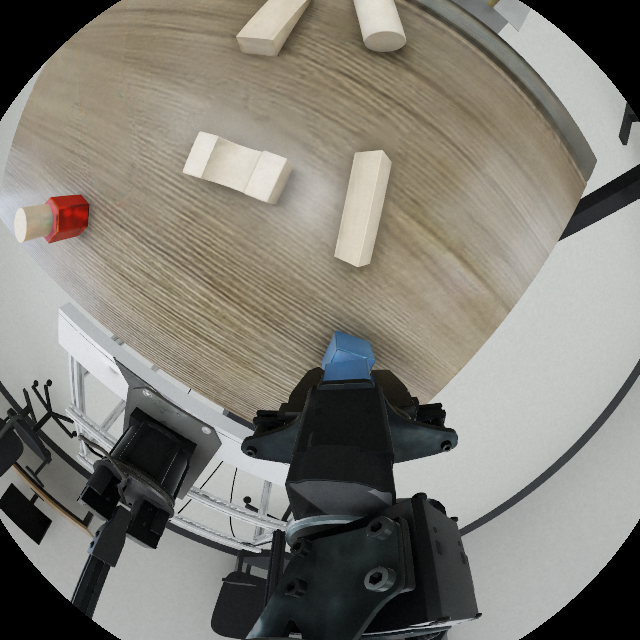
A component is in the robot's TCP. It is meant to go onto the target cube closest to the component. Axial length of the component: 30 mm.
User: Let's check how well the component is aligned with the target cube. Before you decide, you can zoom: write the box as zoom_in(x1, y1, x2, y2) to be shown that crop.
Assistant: zoom_in(300, 310, 400, 410)
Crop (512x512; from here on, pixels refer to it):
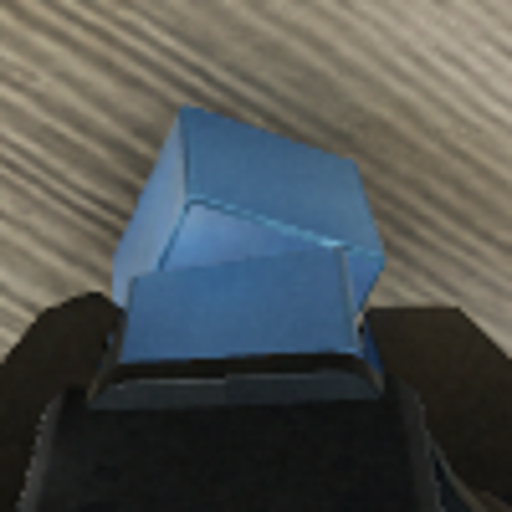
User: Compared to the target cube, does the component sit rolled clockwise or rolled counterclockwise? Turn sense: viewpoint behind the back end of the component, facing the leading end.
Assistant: counterclockwise
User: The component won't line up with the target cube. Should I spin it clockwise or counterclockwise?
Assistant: Spin it 32° clockwise.
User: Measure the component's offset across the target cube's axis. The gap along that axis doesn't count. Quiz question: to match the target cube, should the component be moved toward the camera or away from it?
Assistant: Toward it
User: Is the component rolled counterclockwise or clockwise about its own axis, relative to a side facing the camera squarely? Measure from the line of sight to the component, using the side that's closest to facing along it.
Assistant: counterclockwise
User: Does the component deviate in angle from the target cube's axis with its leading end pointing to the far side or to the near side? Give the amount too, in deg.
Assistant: 8° to the far side
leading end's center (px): (251, 350)
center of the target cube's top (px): (247, 316)
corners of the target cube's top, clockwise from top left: (187, 193), (392, 260), (300, 425), (106, 368)
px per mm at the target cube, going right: 7.3
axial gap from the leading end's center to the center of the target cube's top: 4.1 mm
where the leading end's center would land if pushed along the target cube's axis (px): (249, 333)
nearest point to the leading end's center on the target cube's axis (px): (249, 334)
